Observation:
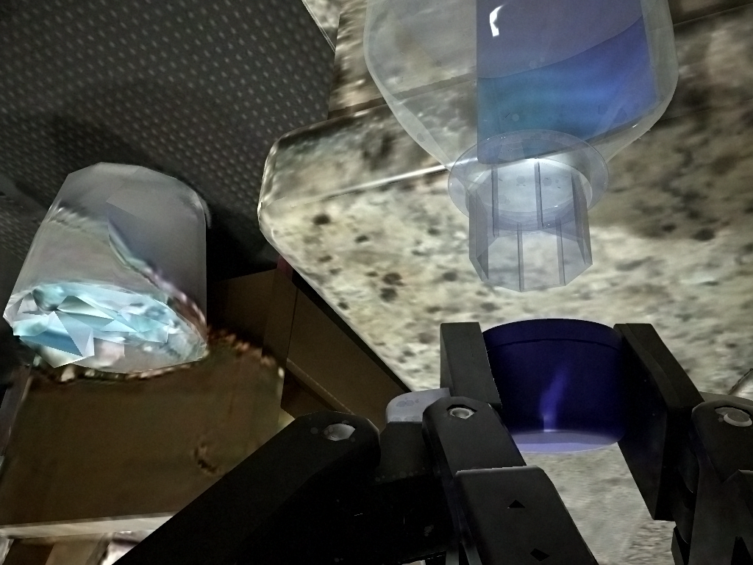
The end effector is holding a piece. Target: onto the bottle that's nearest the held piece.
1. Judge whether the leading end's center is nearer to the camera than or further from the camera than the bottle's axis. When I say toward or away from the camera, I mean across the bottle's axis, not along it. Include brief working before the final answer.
Leading end at [546, 341], bottle at [530, 261]
Gap along the axis ≈ 10.2 mm
Pushed straight on, it lands at [543, 297]
Its miss has a component of 36.8 px further from the camera
Scale that way ≈ 2.58 px/mm
Offset = 36.8 / 2.58 = 14.3 mm
So: Further
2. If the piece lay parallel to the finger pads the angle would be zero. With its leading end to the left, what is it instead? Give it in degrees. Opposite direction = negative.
-1
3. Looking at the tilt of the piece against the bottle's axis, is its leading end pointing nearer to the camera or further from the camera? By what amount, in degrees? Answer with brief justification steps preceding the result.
If it were straight, the piece would be seen about 63° from end-on
It's seen about 73° from end-on
Its rear end leans 73 - 63 = 10° further from the camera, so its leading end points nearer to the camera
So: 10° nearer
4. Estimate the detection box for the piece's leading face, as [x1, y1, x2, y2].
[474, 318, 621, 360]
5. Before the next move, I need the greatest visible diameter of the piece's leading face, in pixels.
147
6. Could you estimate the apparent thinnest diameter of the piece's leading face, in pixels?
42
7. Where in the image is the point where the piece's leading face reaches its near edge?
[545, 318]
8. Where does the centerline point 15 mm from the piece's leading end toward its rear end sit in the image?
[550, 414]
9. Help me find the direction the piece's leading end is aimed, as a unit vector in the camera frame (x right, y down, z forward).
[0.03, -0.93, 0.36]
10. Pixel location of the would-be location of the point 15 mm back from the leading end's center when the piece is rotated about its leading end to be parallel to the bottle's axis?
[550, 410]
